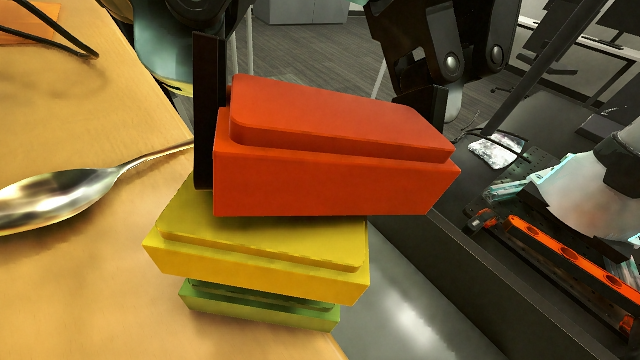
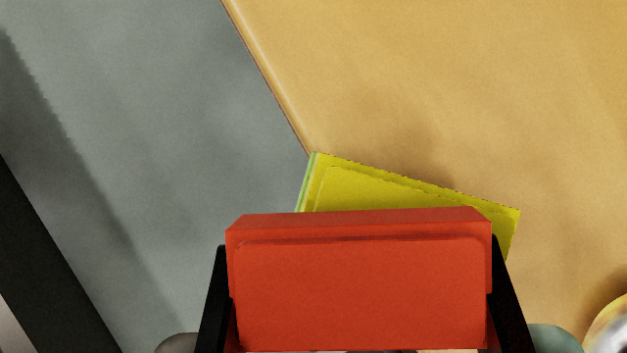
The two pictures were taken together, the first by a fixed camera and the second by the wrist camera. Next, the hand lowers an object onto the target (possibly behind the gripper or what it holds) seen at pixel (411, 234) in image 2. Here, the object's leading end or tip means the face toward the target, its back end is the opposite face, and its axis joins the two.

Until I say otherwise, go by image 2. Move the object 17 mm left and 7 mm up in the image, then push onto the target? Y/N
No. That move goes the wrong way. Tilt the object's back end 7° right and 4° up in the image, pivoting on its leading end. Twist it 19° clockwise, as seen from its back end. Move the object 17 mm right and 7 mm up in the image. Then slide it straight on.

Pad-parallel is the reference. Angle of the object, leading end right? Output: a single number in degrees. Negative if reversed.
1
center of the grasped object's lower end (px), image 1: [323, 178]
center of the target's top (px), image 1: [272, 209]
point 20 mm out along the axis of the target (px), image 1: [273, 160]
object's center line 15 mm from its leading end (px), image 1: [338, 139]
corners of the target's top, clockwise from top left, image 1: [196, 162], [364, 195], [367, 268], [147, 228]
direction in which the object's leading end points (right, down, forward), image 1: [-0.27, 0.74, 0.62]
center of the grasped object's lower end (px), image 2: [357, 265]
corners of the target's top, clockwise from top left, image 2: [327, 162], [519, 218], [492, 305], [301, 252]
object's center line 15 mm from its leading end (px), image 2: [357, 283]
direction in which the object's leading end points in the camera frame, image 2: [0.08, -0.13, 0.99]
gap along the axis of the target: 6 mm
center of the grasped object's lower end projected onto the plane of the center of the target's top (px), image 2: [354, 261]
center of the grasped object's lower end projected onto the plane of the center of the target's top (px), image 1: [320, 189]
